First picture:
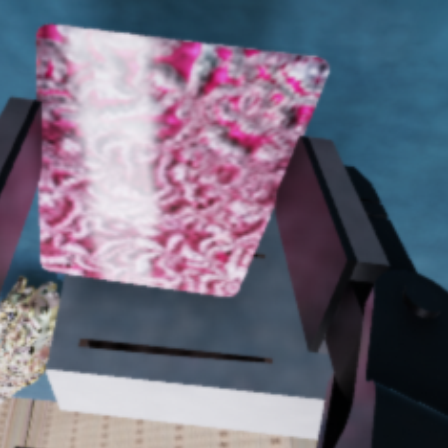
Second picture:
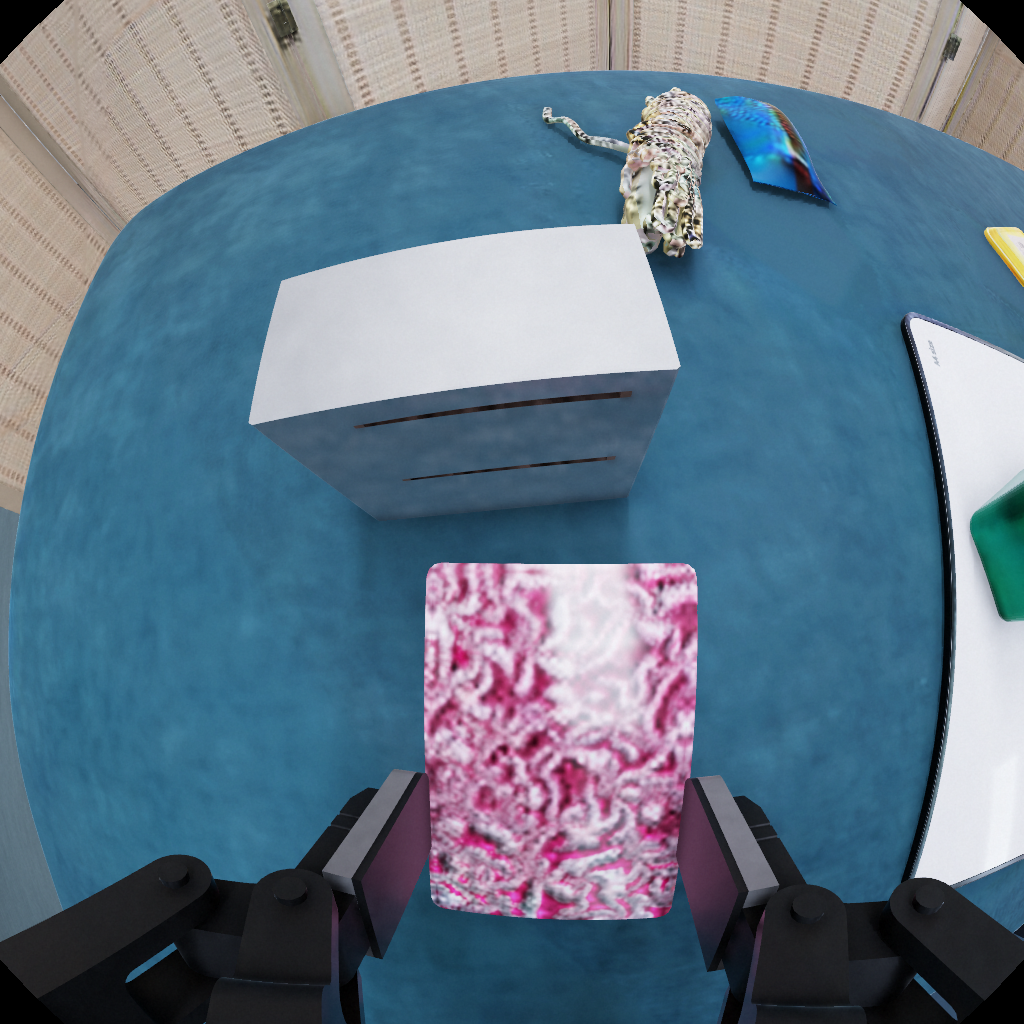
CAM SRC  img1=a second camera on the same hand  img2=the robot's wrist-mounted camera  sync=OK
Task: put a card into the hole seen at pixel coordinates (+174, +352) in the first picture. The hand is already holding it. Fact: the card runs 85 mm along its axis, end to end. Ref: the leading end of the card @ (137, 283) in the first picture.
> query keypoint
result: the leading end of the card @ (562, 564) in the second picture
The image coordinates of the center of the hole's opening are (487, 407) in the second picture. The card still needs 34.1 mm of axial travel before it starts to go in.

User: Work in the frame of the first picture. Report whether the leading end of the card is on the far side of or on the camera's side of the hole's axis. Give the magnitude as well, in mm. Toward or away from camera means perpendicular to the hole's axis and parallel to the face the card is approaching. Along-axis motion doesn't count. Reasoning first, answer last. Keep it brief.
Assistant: The first picture: leading end at (137, 283), hole at (174, 352)
The second picture: leading end at (562, 564), hole at (487, 407)
Let g be the gap along the axis, d the offset away from the first picture's camera, and s the offset to the right in the first picture
s ≈ -12.4 mm
In the first picture it looks 15.4 mm out along the axis: 0.32 g + 0.94 d + 0.1 s = 15.4
In the second picture it looks 31.8 mm out along the axis: 0.87 g + 0.49 d + 0.06 s = 31.8
Solving: g = 33.9 mm, d = 6.1 mm
Answer: 6.1 mm to the far side
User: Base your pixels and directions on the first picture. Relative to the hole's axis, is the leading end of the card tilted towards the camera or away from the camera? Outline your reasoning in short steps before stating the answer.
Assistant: If it were straight, the card would be seen about 24° from end-on
It's seen about 31° from end-on
Its tail end leans 31 - 24 = 7° away from the camera, so its leading end points towards the camera
Answer: Towards
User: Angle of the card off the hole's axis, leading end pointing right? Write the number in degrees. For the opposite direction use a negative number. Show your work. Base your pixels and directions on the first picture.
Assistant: Leading end at (137, 283)
50 mm back along its center line: (160, 167)
If it were straight, that would be at (137, 183)
The difference has a component of 21.5 px right
At about 4.44 px/mm, that's 21.5 / 4.44 = 4.8 mm
Its tail end leans asin(4.8 / 50) = 6° that way, so its leading end points left
Answer: -6
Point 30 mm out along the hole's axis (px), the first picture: (179, 315)
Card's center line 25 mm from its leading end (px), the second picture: (560, 685)
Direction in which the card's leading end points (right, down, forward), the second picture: [0.02, -0.98, 0.17]
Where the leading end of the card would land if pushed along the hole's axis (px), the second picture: (546, 414)
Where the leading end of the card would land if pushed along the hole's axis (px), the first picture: (138, 328)
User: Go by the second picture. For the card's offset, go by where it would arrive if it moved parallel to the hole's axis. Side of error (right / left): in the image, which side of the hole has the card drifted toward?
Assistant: Right
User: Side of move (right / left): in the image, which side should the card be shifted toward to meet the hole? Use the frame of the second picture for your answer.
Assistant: Left
